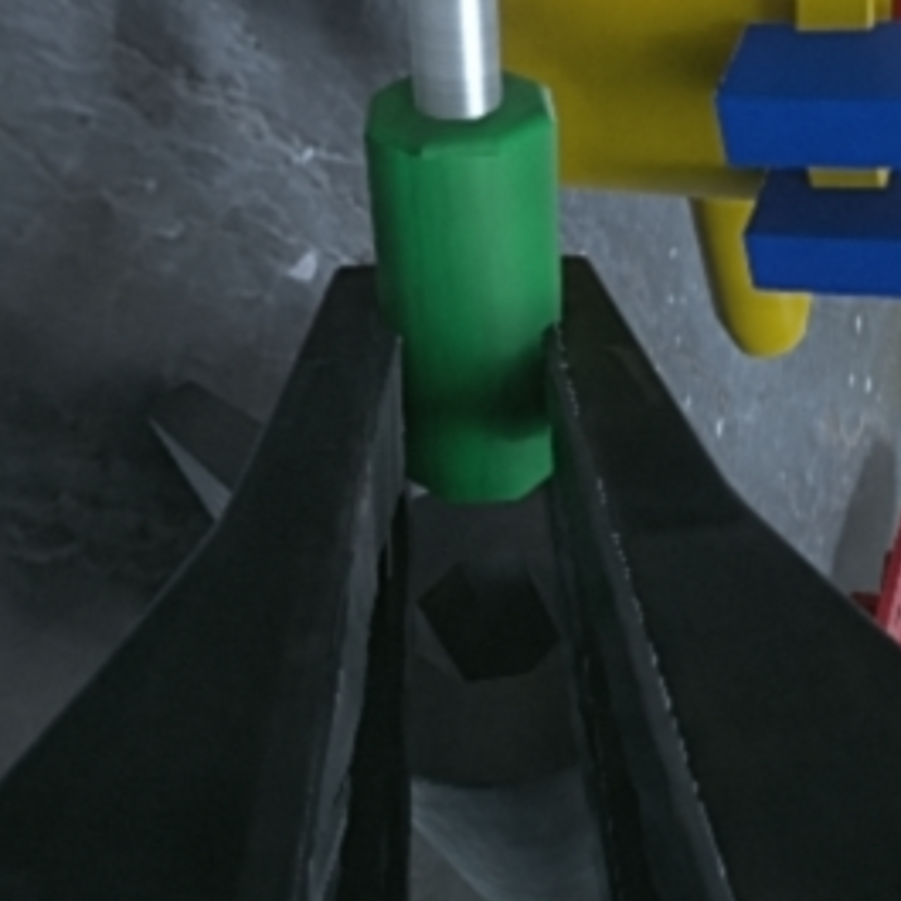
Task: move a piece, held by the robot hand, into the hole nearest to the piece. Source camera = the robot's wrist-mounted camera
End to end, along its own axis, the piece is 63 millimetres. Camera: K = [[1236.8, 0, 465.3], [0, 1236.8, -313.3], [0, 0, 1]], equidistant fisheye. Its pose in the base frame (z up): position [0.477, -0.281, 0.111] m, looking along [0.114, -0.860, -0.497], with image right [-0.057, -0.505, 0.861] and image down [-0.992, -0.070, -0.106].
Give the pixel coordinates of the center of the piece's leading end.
(479, 456)
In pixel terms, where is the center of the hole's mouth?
(491, 615)
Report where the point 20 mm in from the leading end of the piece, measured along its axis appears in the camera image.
(467, 262)
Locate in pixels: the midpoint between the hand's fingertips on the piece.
(465, 326)
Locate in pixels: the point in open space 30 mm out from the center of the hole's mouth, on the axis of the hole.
(399, 438)
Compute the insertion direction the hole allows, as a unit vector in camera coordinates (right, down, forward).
[0.26, 0.93, 0.26]
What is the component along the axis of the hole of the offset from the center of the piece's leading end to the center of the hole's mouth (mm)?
28
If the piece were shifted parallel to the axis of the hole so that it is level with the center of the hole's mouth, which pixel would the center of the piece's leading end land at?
(555, 618)
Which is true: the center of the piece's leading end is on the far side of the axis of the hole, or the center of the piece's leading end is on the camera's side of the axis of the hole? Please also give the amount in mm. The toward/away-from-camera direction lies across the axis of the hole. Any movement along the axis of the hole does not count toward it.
3 mm to the camera's side
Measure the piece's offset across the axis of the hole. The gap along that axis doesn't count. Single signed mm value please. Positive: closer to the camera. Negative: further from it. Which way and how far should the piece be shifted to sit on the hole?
-3
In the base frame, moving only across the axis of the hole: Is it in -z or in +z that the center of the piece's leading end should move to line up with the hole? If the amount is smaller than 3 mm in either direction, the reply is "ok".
-z
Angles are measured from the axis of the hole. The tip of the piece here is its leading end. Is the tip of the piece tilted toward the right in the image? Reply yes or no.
no
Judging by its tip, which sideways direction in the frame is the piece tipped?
Left
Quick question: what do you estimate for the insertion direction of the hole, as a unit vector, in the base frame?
[-0.91, -0.42, 0.00]
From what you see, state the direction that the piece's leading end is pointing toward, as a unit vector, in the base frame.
[-0.97, -0.20, -0.13]
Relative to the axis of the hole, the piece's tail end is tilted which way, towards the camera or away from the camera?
away
